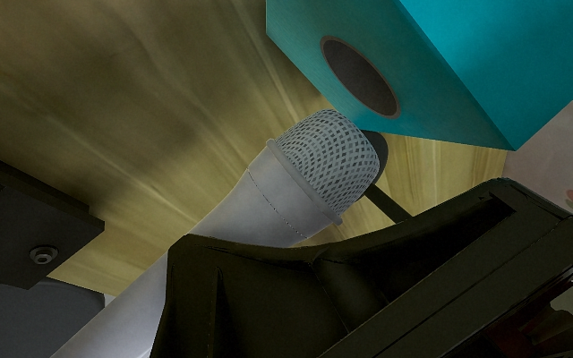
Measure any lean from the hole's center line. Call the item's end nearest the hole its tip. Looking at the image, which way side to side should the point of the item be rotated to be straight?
Left
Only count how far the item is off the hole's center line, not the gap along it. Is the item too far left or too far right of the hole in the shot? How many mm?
Right, 17.4 mm
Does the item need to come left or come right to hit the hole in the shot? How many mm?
Left, 17.4 mm
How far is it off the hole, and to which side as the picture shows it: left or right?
17.4 mm to the right
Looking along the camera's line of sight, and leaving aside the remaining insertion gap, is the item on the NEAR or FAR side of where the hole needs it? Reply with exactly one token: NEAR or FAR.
NEAR
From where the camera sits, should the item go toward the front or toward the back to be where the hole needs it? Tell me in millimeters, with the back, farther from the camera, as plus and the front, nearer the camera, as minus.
+11.1 mm
